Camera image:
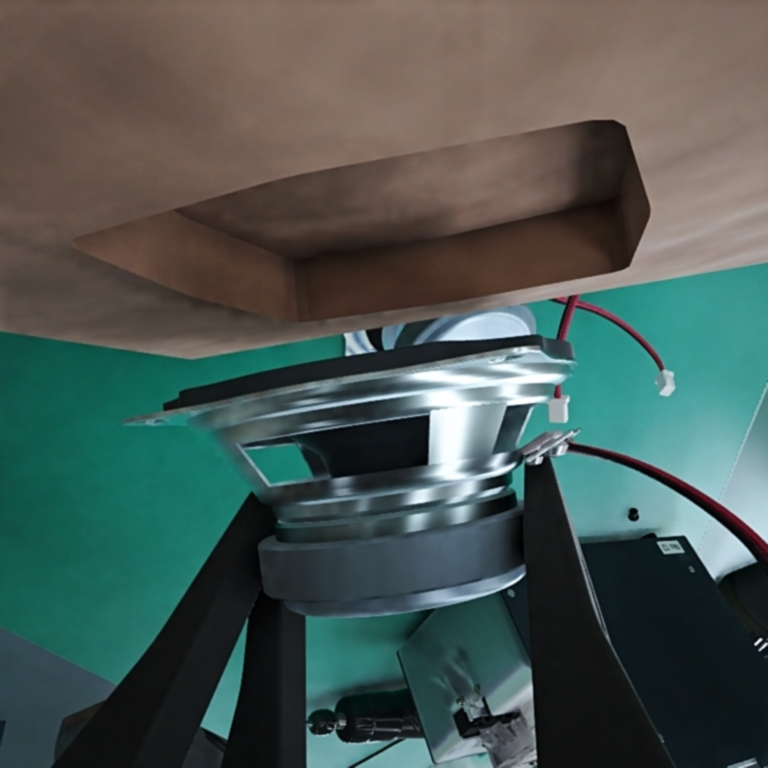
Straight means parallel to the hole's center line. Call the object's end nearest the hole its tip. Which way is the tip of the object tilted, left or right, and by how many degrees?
Left, 3.1 degrees
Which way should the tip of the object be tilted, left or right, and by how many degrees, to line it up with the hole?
Right, 3.1 degrees
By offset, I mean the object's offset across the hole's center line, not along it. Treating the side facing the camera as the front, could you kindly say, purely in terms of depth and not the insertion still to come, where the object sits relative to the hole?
Behind it
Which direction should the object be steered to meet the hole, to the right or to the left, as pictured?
It should be steered to the right.
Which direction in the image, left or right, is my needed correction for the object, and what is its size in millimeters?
Right, 5.0 mm
